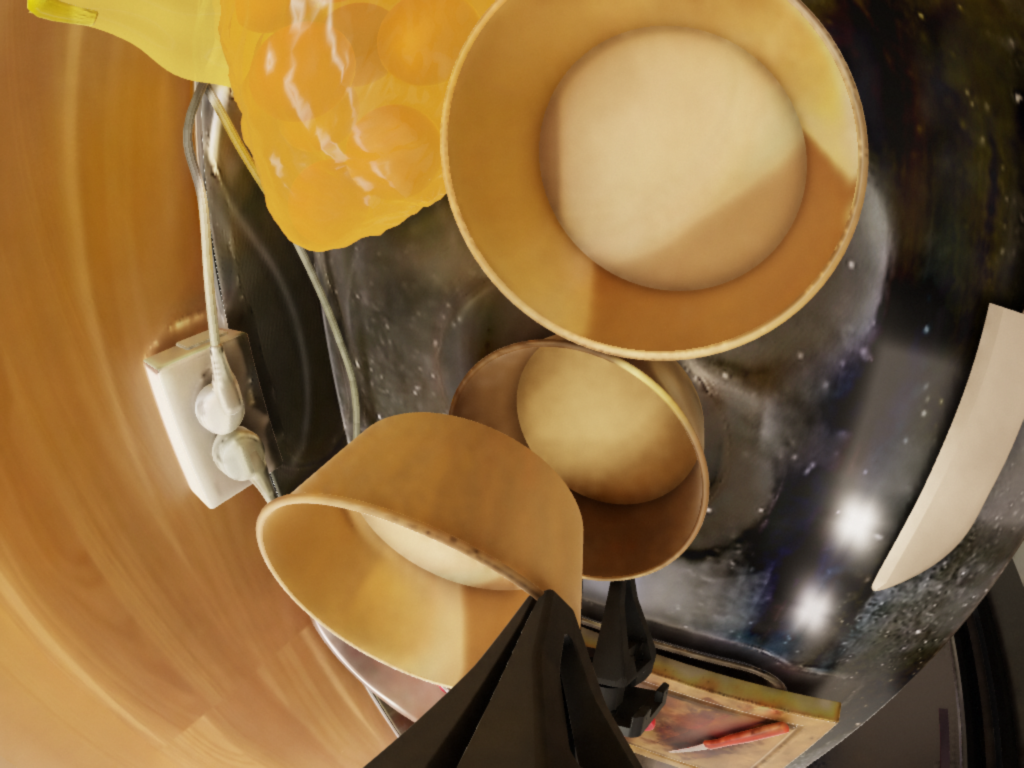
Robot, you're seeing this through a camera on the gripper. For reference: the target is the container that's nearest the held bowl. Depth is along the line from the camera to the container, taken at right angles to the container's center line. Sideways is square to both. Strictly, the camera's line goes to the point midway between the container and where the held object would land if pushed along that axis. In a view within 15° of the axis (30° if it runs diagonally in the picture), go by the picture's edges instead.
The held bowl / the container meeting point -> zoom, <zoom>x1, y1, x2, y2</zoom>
<zoom>210, 240, 730, 760</zoom>
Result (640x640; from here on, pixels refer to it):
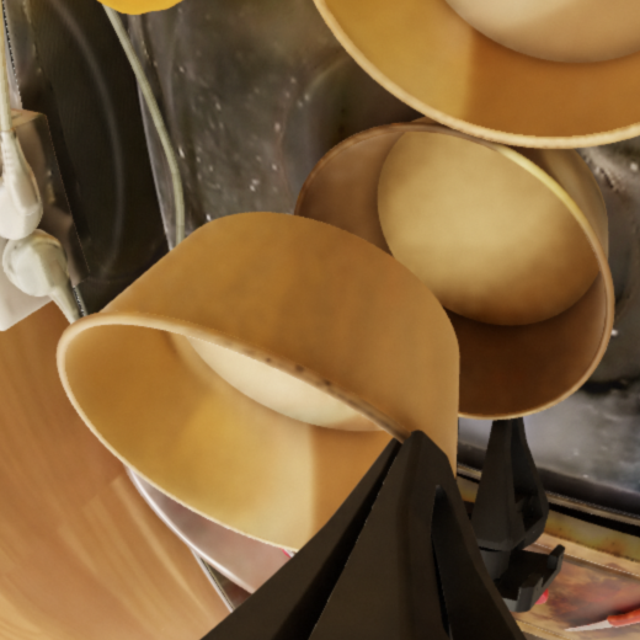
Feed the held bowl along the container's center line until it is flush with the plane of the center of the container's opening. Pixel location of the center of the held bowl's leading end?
(355, 287)
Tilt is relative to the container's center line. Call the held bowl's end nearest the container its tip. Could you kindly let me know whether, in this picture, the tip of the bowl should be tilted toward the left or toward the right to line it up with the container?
The tip should be tilted toward the right.
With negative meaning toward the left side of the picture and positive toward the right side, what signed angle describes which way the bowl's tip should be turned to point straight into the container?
+15°
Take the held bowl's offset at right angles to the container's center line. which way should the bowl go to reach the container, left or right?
right
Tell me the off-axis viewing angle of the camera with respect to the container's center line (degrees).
43°
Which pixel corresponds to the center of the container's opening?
(435, 294)
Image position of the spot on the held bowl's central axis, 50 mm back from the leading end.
(255, 442)
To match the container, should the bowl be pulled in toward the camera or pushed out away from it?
Pulled in
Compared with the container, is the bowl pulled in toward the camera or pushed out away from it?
Pushed out
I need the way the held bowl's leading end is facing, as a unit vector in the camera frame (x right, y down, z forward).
[0.26, -0.51, 0.82]
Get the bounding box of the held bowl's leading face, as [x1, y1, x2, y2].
[171, 211, 459, 426]
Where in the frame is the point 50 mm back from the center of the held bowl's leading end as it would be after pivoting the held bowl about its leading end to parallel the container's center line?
(222, 421)
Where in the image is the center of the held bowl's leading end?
(305, 338)
